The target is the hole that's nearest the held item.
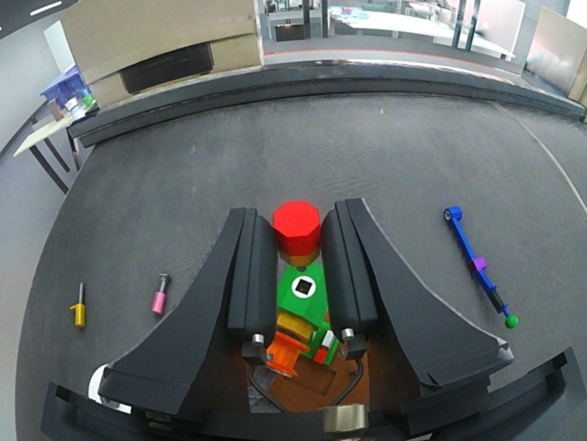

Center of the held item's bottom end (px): [301, 269]
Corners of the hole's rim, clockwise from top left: [300, 279], [311, 283], [306, 294], [295, 289]
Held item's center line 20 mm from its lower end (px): [299, 245]
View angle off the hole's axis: 21°
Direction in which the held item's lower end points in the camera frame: [0.08, 0.63, 0.77]
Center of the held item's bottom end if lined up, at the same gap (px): [302, 267]
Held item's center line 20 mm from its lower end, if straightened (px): [300, 247]
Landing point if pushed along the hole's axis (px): [303, 288]
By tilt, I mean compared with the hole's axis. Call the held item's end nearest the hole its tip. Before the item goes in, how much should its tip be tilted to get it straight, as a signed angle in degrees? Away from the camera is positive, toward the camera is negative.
+4°
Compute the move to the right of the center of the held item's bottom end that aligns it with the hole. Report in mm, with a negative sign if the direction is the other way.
0.3
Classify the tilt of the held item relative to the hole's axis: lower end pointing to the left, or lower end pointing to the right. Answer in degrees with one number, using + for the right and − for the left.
1
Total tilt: 4°
